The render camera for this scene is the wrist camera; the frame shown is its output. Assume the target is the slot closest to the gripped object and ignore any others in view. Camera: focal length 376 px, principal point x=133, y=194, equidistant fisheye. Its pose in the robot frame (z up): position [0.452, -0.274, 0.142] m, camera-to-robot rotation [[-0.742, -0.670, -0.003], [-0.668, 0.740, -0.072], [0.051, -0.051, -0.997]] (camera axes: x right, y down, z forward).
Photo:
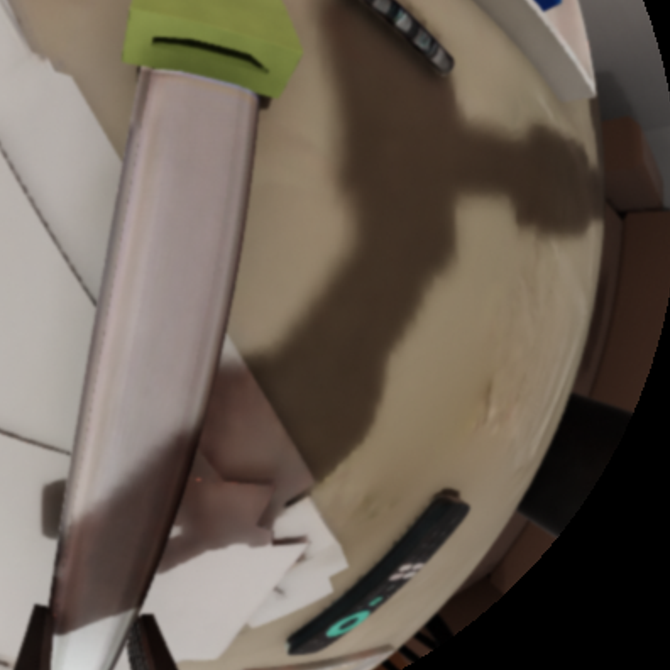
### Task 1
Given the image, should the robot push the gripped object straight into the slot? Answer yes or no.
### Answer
No. Swing the gripped object's rear end 8° right and 27° closer to the camera, pivoting on its leading end. Move the gripped object 2.9 mm right and 1.1 mm closer to the camera. Then guide it straight in.
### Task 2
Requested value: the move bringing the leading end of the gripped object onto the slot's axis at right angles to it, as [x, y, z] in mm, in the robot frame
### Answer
[-1.5, -2.2, 1.7]
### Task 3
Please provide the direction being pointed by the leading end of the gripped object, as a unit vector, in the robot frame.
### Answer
[0.52, -0.85, -0.05]
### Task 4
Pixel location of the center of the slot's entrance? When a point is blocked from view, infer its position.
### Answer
x=213, y=52
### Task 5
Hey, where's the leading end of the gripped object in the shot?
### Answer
x=203, y=79
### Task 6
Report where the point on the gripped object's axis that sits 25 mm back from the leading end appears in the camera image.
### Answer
x=188, y=178
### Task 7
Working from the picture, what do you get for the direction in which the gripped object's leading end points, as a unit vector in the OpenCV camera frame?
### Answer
[0.18, -0.98, 0.11]
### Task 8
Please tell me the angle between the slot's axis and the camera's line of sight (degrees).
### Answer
33
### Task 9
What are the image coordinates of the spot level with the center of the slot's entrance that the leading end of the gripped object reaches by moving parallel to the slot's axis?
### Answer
x=202, y=56
